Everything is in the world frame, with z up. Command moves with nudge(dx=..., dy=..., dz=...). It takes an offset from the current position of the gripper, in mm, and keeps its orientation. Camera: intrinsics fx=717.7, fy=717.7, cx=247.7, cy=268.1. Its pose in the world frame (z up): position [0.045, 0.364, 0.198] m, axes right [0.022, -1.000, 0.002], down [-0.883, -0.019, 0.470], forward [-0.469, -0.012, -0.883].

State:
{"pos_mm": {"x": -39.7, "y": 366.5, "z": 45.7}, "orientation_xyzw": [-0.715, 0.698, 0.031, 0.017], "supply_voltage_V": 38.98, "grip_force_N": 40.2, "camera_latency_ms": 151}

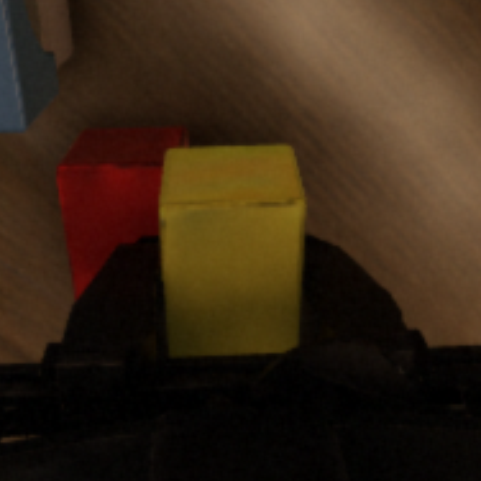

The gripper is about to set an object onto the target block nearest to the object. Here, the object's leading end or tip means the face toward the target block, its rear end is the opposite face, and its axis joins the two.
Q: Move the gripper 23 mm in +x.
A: nudge(dx=23.0, dy=0.0, dz=0.0)
